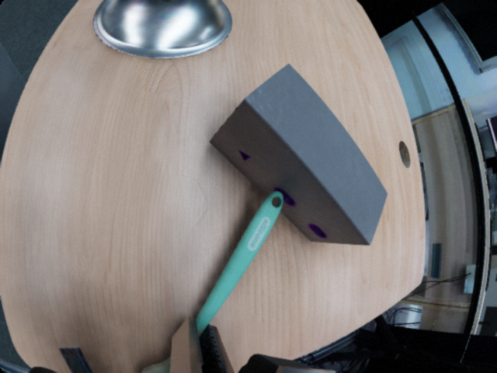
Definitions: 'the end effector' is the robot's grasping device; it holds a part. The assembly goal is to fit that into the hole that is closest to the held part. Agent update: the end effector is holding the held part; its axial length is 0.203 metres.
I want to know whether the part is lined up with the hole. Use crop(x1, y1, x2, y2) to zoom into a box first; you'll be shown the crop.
crop(220, 150, 320, 250)
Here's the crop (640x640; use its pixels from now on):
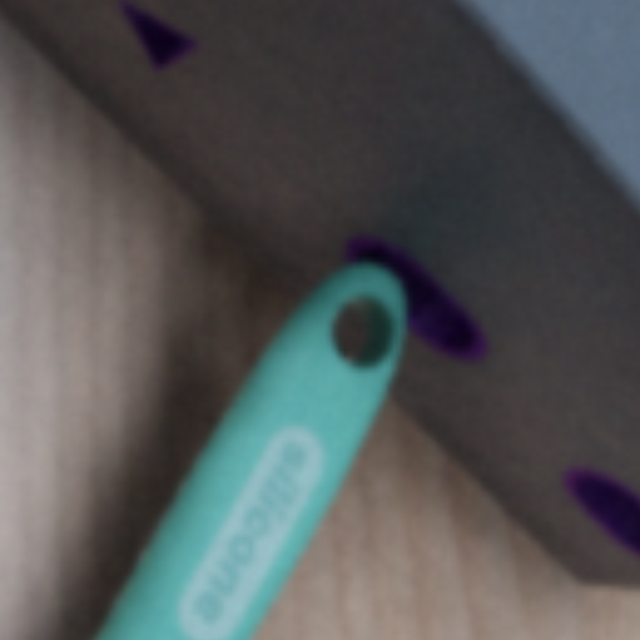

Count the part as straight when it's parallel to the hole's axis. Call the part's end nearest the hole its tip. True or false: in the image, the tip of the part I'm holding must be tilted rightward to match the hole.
True

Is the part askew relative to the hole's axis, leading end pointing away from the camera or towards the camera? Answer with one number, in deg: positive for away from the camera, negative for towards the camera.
-7

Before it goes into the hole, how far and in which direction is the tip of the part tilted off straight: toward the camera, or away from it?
7° toward the camera

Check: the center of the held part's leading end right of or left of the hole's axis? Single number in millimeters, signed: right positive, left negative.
-4.6

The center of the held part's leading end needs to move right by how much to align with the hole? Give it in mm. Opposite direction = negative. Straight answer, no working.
+4.6

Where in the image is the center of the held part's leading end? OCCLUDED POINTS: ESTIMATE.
(384, 271)

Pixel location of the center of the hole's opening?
(416, 299)

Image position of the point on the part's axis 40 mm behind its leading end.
(199, 595)

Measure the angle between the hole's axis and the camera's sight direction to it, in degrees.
63°

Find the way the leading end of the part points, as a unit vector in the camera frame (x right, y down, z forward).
[0.50, -0.81, 0.29]

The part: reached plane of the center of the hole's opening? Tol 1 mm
yes

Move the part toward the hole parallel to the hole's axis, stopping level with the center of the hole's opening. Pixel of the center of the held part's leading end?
(386, 268)
